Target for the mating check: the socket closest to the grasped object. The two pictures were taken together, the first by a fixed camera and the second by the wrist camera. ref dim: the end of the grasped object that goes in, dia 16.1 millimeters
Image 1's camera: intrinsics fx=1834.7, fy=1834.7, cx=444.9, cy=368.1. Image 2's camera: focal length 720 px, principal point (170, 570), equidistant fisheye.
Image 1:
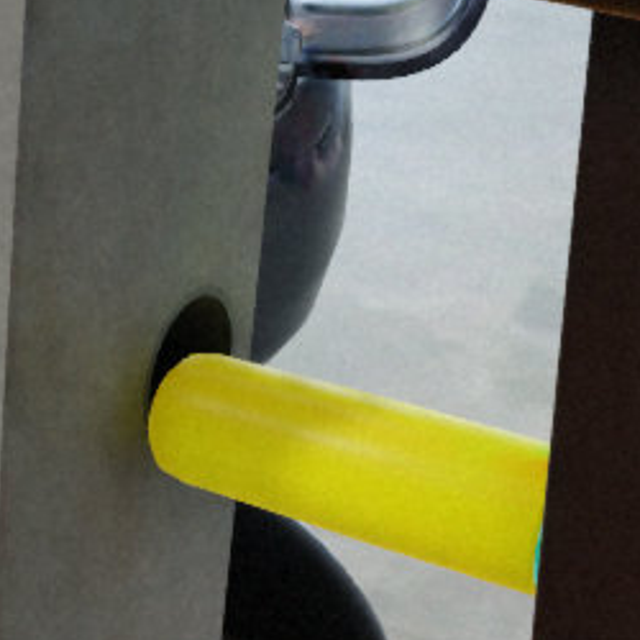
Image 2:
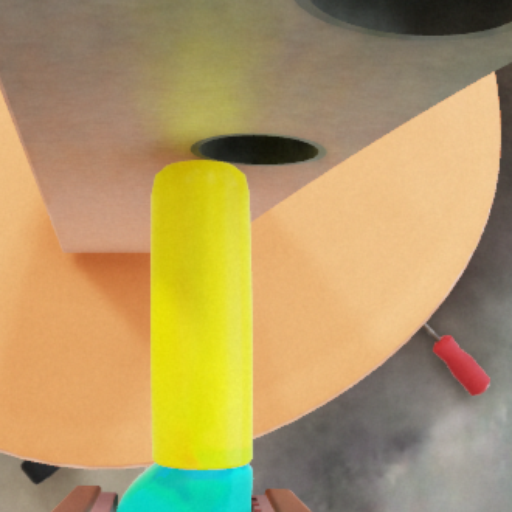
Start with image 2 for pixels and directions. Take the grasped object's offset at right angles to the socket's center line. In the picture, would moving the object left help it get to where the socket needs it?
No
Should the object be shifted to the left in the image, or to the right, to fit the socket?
It should be shifted to the right.
